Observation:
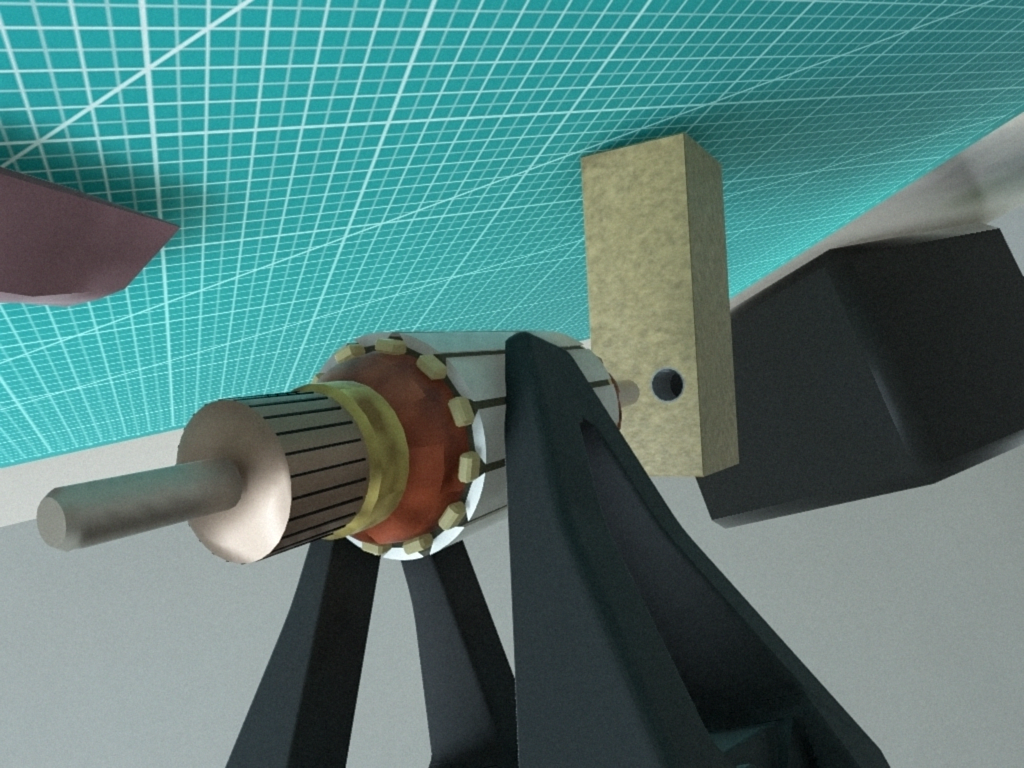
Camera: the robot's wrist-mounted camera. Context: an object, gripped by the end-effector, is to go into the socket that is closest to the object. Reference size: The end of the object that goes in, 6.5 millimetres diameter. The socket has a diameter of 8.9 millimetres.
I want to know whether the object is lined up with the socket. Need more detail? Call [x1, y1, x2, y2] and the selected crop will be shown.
[570, 310, 720, 460]
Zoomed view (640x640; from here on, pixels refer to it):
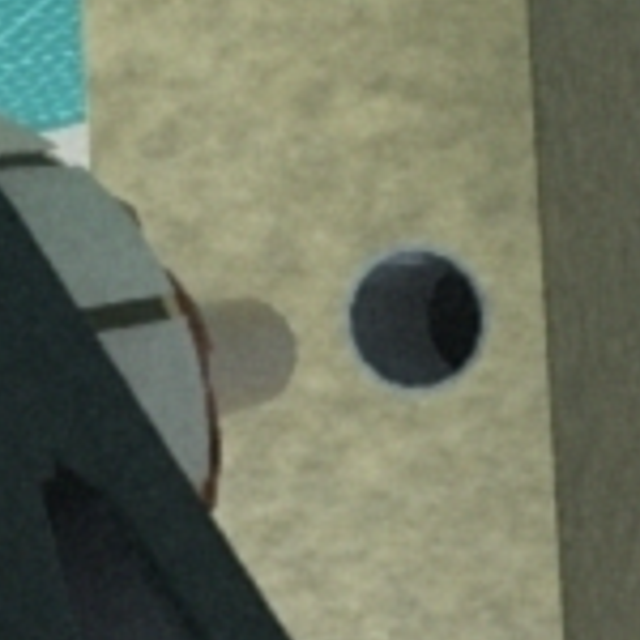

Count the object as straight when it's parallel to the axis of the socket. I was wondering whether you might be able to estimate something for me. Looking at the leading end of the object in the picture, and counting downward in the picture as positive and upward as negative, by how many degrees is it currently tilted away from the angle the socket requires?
-4°

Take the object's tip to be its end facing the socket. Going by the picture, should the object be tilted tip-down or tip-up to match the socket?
tip-down
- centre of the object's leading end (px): (248, 351)
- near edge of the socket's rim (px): (483, 316)
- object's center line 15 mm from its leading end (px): (155, 372)

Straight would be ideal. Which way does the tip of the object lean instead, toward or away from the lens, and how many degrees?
Away from the lens, 3°

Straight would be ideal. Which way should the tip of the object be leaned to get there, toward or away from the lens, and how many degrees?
Toward the lens, 3°

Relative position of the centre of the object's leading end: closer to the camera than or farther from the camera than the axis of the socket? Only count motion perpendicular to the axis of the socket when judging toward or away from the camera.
farther

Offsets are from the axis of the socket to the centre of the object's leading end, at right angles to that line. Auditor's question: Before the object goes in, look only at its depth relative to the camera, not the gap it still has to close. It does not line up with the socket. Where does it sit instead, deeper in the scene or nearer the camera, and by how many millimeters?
Deeper in the scene, 2.1 mm
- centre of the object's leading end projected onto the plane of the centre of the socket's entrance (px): (386, 345)
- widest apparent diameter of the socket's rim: 139 px
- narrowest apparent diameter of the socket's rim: 131 px
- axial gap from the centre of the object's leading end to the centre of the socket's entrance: 23.2 mm
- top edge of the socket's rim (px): (413, 249)
